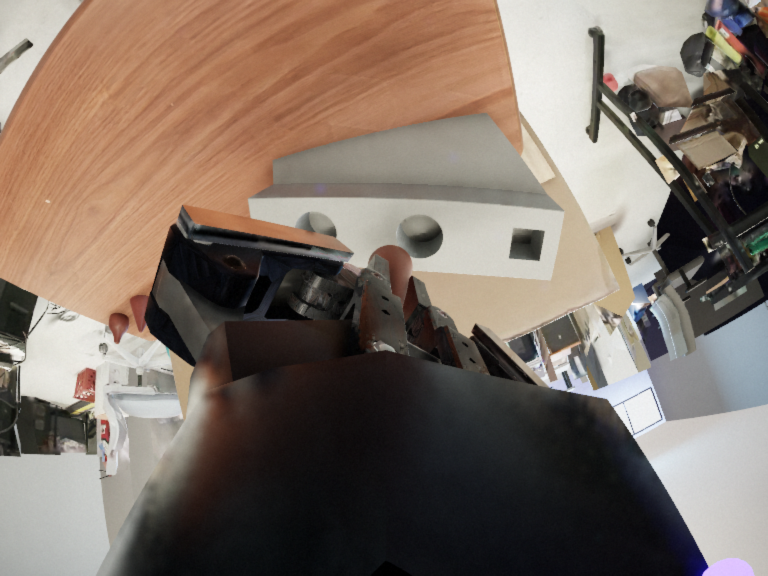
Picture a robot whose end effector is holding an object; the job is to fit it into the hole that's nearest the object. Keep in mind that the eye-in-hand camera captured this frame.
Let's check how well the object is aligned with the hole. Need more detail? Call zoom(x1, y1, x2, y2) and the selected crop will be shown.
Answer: zoom(300, 170, 490, 360)
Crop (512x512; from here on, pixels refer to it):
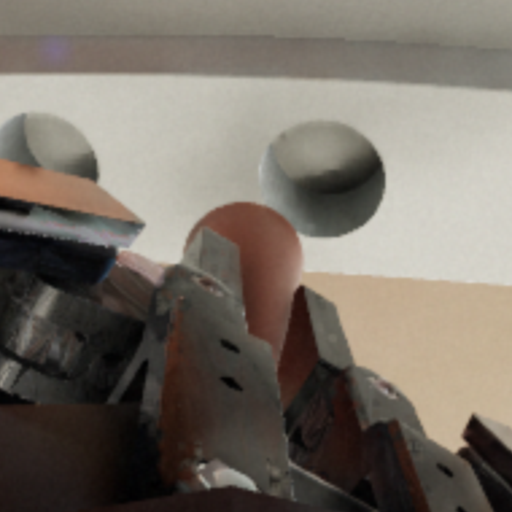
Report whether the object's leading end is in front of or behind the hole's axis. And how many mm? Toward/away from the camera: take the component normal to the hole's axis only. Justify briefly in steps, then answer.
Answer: Leading end at [243, 261], hole at [322, 180]
Gap along the axis ≈ 33.9 mm
Pushed straight in, it lands at [263, 197]
Its miss has a component of 31.4 px away from the viewer
Scale that way ≈ 3.94 px/mm
Offset = 31.4 / 3.94 = 8.0 mm
Final answer: 8.0 mm behind
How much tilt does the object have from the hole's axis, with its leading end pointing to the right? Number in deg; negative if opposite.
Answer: -7
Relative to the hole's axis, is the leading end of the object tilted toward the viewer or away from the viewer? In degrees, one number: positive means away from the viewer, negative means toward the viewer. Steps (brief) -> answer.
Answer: If it were straight, the object would be seen about 28° from end-on
It's seen about 15° from end-on
Its rear end leans 28 - 15 = 13° toward the viewer, so its leading end points away from the viewer
Final answer: 13
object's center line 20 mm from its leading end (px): [245, 289]
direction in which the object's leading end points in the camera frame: [0.00, -0.32, 0.95]
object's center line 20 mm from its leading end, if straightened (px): [227, 309]
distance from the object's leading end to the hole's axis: 14.5 mm
